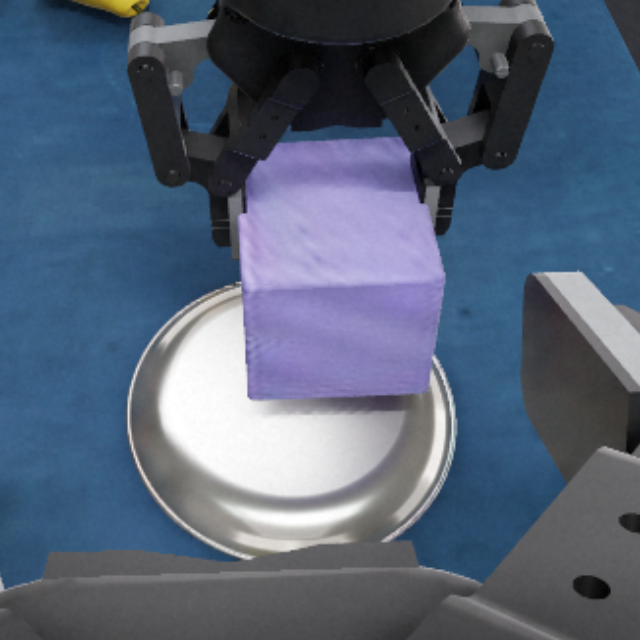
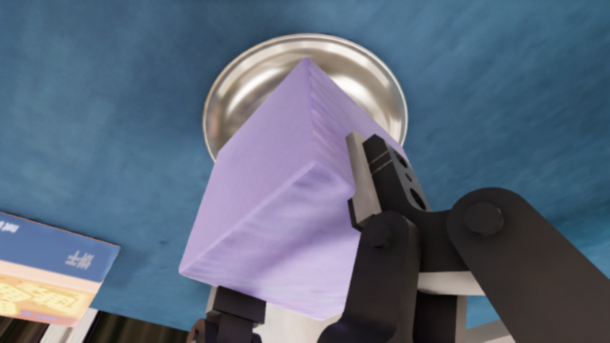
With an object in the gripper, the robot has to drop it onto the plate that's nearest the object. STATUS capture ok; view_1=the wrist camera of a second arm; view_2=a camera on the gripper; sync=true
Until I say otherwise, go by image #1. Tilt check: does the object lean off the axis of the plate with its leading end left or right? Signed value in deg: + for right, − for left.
1

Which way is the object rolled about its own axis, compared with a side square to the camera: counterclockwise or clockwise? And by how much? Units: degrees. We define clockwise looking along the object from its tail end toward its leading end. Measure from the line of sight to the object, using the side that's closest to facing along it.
8 degrees counterclockwise

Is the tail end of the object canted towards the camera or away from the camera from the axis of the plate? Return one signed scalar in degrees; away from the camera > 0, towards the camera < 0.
0

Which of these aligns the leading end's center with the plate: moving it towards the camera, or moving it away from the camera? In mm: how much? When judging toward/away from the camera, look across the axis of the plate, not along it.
16.7 mm towards

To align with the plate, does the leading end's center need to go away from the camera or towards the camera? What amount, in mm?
16.7 mm towards

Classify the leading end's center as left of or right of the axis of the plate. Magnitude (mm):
14.3 mm right

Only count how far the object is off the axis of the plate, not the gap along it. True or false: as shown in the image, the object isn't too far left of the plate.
True
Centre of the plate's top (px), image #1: [290, 388]
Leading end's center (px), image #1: [328, 323]
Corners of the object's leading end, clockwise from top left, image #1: [240, 259], [399, 252], [428, 395], [248, 402]
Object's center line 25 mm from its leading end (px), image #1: [330, 284]
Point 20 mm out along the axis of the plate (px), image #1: [291, 360]
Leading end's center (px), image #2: [310, 148]
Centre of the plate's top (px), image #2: [307, 152]
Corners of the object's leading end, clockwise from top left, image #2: [306, 53], [402, 145], [313, 208], [218, 151]
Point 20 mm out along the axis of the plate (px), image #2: [308, 172]
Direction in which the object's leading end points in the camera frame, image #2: [-0.03, -0.67, 0.74]
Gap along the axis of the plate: 24.8 mm
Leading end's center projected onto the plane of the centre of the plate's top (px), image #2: [308, 124]
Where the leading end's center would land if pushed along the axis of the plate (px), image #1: [325, 357]
